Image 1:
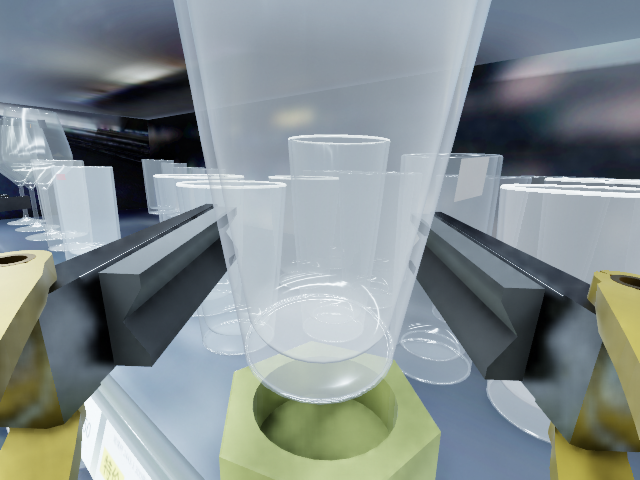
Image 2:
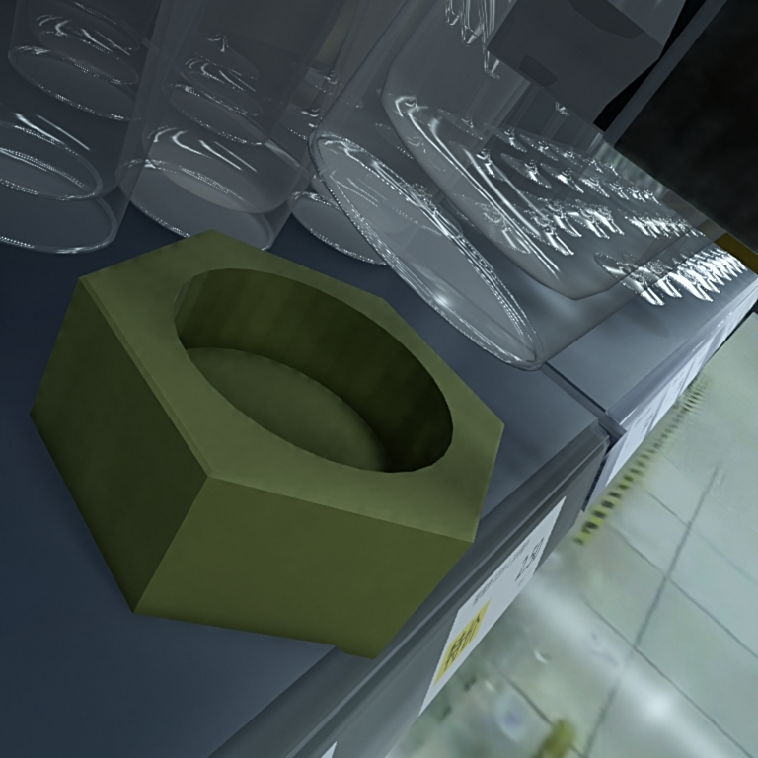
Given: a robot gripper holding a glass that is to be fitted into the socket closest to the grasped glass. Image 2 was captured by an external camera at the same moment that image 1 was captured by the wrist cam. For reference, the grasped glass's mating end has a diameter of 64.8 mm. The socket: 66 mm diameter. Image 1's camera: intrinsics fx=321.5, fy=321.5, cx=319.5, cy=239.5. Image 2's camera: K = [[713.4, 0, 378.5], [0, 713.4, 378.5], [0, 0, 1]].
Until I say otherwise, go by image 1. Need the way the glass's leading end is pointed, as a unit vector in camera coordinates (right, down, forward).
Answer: [-0.03, 0.89, 0.45]

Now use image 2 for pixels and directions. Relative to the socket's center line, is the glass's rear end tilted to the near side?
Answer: no

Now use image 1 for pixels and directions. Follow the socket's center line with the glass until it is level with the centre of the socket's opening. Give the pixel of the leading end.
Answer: (317, 406)

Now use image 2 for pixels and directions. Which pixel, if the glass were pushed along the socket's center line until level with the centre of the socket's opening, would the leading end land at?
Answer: (347, 378)

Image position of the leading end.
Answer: (425, 254)

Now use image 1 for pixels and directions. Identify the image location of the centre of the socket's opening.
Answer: (325, 397)

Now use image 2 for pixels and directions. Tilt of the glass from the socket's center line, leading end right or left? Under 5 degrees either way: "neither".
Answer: left

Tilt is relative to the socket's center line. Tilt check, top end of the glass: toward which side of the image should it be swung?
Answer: Left

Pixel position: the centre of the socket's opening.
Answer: (322, 359)

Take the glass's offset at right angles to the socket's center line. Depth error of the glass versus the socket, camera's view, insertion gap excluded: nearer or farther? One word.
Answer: nearer

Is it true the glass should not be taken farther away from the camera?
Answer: No

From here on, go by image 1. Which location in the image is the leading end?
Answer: (319, 340)

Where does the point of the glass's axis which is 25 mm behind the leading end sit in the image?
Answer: (320, 292)

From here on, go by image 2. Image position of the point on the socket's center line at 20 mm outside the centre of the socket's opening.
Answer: (366, 285)

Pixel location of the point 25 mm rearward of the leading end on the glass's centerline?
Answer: (522, 157)

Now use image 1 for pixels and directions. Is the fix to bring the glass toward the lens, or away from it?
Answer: Away from the lens, 6 mm.
